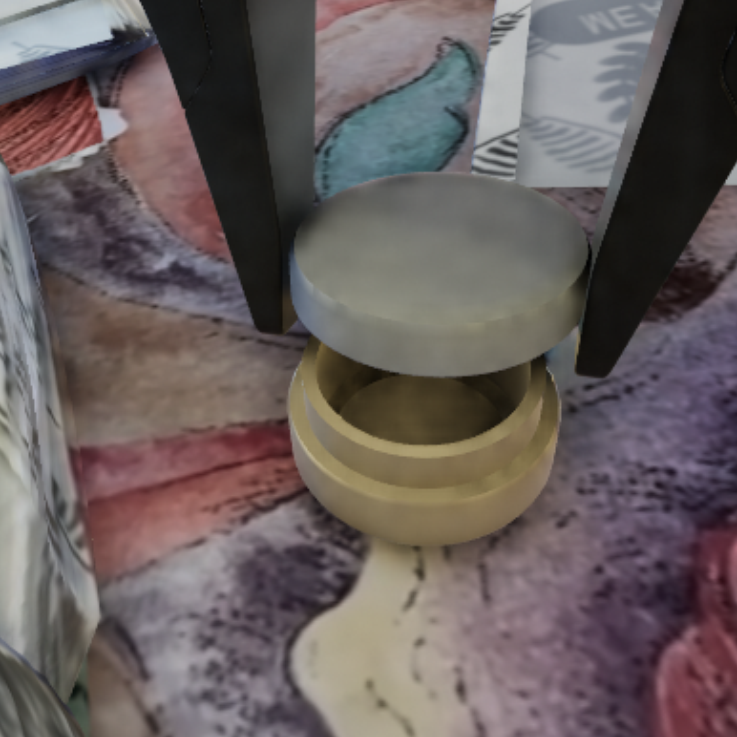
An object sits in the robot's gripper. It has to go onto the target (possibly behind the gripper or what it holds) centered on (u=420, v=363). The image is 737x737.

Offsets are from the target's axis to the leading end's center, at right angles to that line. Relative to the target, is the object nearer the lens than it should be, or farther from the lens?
Farther
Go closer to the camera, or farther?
Closer.
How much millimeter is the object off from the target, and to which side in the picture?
1 mm to the right
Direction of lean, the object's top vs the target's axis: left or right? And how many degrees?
1° right
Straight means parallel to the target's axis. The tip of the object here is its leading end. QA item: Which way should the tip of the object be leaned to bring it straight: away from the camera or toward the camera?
The tip should be leaned 8° away from the camera.
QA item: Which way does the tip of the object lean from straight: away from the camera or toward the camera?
The tip leans 8° toward the camera.
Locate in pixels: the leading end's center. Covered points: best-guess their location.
[432, 288]
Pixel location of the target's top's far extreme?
[422, 283]
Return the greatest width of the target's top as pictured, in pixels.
246
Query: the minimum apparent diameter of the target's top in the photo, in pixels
174
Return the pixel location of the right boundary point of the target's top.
[547, 367]
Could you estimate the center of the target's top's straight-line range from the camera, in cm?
14.2 cm
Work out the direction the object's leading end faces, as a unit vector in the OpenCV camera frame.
[0.13, 0.78, 0.62]
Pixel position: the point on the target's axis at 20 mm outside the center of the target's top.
[422, 258]
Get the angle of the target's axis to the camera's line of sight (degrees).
43
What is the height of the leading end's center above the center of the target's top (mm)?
9
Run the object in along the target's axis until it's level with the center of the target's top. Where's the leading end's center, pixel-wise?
[431, 331]
